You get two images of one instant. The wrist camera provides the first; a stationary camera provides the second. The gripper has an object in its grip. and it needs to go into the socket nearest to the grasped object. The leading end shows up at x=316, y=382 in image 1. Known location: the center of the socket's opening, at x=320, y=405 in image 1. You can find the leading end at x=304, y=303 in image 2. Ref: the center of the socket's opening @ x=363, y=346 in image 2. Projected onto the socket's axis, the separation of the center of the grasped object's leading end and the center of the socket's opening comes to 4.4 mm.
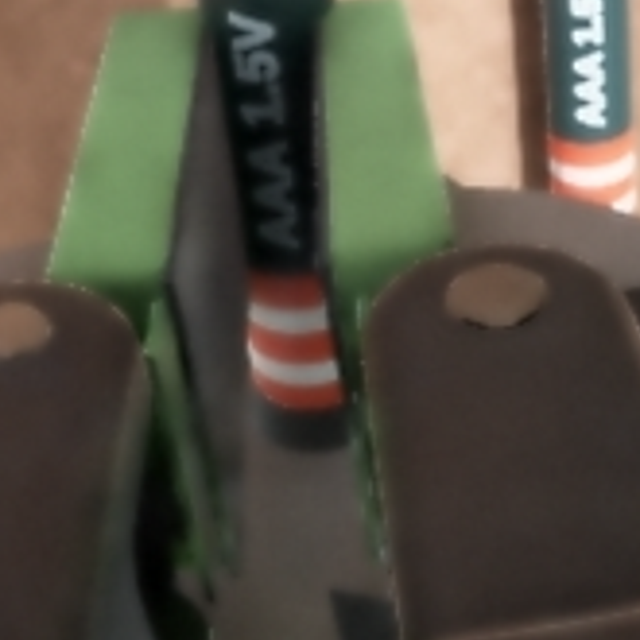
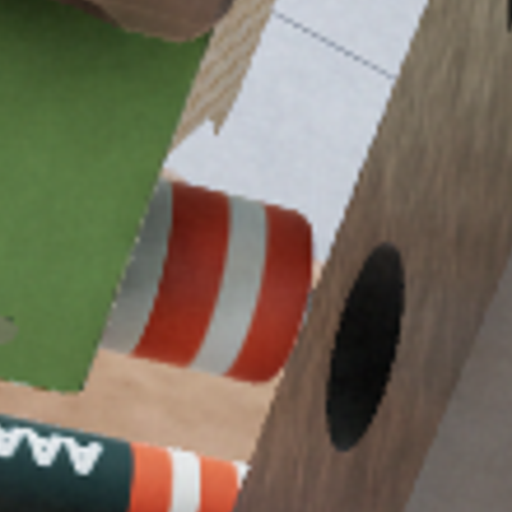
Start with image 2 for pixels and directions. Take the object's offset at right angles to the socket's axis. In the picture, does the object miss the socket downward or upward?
It misses upward in the picture.

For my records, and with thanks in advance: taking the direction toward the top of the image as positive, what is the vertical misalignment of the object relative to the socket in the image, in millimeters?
+1.6 mm

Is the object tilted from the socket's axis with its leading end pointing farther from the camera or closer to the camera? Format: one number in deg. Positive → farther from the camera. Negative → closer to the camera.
0

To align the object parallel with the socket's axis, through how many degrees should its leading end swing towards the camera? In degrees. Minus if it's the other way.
0

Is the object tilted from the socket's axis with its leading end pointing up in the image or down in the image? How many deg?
0°

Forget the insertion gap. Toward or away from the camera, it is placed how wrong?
Too much toward the camera
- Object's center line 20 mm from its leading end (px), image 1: x=289, y=191
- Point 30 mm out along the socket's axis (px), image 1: x=281, y=120
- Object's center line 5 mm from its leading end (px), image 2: x=222, y=284
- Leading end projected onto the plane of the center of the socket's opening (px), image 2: x=375, y=320
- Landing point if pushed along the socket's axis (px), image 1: x=321, y=419
